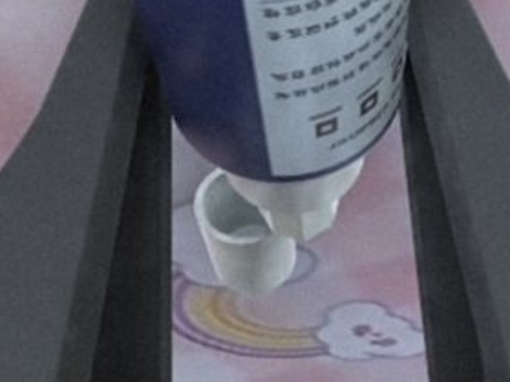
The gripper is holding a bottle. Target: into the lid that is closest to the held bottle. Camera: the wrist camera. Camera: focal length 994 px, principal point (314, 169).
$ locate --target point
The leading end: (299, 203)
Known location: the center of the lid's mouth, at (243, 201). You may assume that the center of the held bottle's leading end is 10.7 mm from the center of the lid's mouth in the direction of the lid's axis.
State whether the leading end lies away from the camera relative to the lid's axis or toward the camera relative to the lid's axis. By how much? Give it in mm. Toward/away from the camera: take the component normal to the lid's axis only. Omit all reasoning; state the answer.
Toward, 9.1 mm
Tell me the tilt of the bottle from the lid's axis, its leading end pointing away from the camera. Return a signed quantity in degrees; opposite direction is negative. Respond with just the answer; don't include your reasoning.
8
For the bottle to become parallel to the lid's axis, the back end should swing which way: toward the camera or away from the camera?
Away
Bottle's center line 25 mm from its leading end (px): (291, 137)
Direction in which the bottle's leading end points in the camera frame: [0.03, 0.43, 0.90]
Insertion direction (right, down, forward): [0.04, 0.56, 0.83]
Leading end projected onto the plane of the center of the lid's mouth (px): (302, 234)
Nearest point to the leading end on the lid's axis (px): (237, 169)
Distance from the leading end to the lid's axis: 13.3 mm
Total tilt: 8 degrees
